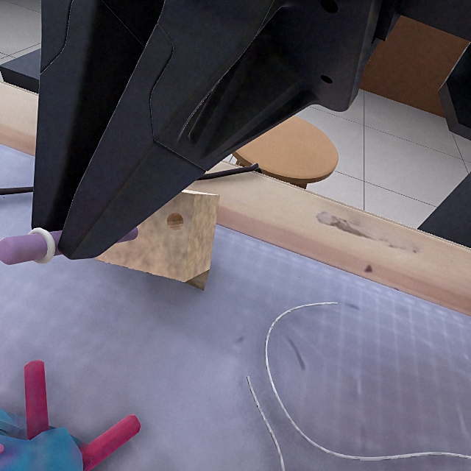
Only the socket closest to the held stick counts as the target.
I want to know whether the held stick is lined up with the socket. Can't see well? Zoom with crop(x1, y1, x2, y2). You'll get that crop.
crop(100, 190, 200, 290)
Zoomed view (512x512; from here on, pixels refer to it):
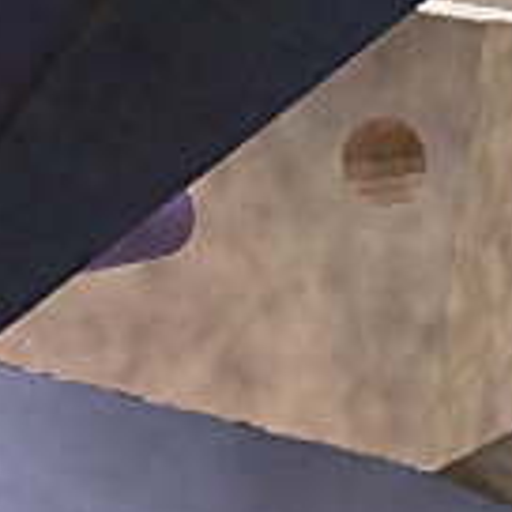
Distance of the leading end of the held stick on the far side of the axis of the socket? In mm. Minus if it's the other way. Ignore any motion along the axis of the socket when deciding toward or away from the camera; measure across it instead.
1.2
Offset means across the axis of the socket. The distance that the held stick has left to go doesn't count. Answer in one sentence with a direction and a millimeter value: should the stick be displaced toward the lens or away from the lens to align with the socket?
It should be displaced 1.2 mm toward the lens.
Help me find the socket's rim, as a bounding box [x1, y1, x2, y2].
[341, 117, 426, 210]
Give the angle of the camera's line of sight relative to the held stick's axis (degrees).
37°
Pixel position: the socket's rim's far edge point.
[341, 169]
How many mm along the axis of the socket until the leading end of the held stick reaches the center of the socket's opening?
26.2 mm
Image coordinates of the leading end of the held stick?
[164, 210]
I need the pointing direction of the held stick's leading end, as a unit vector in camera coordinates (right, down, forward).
[0.33, -0.12, 0.94]
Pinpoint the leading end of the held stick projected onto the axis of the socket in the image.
[178, 187]
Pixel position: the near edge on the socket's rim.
[426, 158]
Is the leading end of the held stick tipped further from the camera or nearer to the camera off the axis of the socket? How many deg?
Nearer, 2°
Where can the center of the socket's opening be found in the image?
[383, 164]
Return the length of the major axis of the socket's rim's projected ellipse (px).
96 px
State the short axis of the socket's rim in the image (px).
84 px
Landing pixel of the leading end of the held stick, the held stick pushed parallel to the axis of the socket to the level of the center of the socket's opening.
[372, 182]
